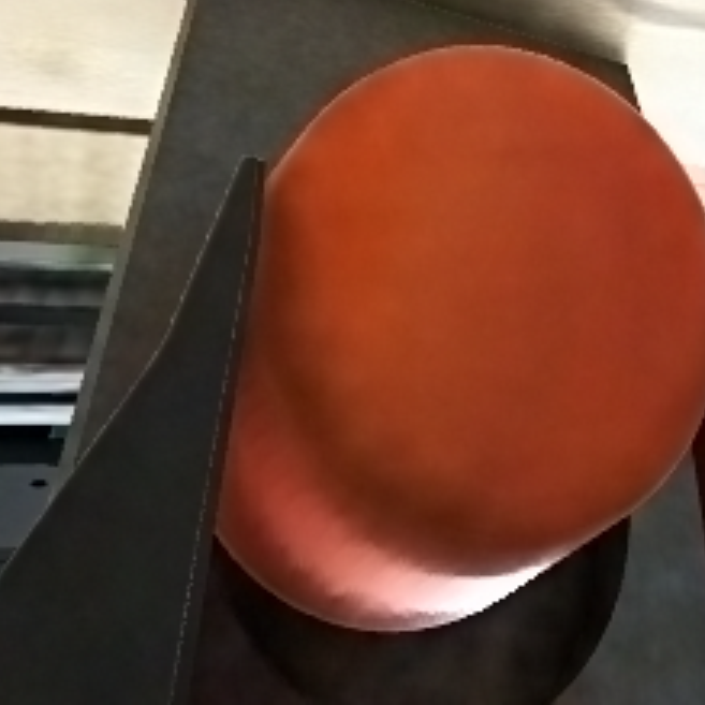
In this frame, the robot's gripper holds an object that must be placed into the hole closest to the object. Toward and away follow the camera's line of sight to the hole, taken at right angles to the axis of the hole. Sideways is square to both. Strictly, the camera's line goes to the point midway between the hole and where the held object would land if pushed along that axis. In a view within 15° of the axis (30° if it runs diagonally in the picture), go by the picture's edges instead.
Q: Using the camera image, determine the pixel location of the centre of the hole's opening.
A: (432, 435)
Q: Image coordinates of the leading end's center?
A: (411, 344)
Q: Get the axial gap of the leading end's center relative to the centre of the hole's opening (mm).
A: 11.4
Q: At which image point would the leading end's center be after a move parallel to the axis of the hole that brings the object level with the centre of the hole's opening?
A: (384, 379)
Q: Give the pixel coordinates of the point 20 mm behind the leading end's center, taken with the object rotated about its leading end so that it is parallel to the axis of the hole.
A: (463, 275)
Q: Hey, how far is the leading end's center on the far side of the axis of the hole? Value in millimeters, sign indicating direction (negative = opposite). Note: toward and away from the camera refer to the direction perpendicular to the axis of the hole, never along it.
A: 0.8
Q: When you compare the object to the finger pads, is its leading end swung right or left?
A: right
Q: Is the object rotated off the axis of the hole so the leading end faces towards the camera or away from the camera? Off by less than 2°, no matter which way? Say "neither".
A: away
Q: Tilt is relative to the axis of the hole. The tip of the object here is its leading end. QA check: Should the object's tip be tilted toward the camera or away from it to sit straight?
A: The tip should be tilted 17.1° toward the camera.
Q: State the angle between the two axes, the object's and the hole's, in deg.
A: 17.1
